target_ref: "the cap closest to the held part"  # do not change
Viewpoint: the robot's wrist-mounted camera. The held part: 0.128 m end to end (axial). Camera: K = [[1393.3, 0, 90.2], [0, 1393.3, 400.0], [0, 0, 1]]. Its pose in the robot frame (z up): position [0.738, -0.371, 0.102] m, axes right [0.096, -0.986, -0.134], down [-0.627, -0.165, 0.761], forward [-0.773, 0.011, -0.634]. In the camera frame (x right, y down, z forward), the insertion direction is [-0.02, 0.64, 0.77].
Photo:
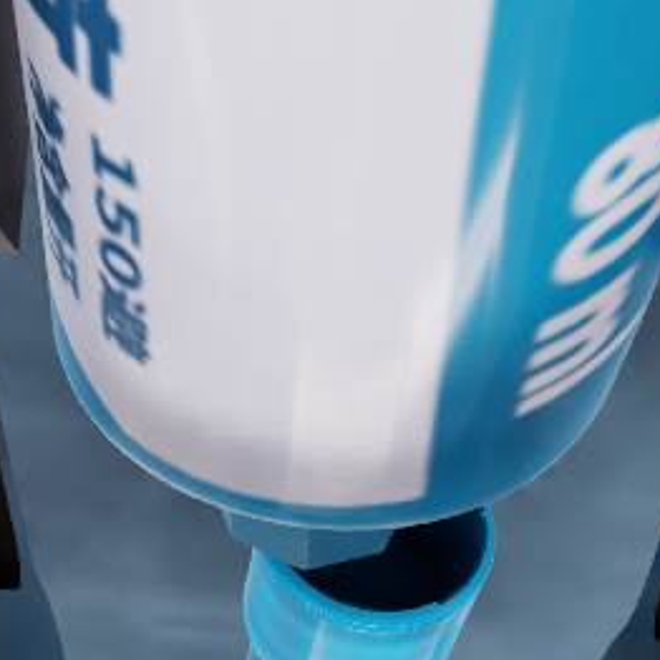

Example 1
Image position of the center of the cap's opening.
(376, 518)
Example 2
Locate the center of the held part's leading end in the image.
(310, 485)
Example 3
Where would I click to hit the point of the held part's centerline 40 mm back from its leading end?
(342, 150)
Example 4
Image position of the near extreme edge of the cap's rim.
(354, 605)
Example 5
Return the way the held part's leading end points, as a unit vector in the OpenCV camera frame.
[0.06, 0.64, 0.76]
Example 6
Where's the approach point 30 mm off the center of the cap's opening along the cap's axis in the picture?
(442, 301)
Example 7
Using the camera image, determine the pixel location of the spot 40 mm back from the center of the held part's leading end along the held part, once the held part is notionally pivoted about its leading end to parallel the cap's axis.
(388, 152)
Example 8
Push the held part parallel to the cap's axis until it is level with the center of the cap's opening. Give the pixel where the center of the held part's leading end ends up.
(303, 515)
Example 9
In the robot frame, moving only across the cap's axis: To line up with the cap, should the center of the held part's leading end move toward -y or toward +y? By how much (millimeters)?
-y, 6.9 mm
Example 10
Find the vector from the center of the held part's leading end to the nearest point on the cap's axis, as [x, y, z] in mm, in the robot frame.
[0.6, -6.9, -0.6]
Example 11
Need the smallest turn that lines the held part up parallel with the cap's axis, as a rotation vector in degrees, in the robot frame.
[0, 0, -5]
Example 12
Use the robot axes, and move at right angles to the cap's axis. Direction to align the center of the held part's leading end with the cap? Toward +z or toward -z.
-z
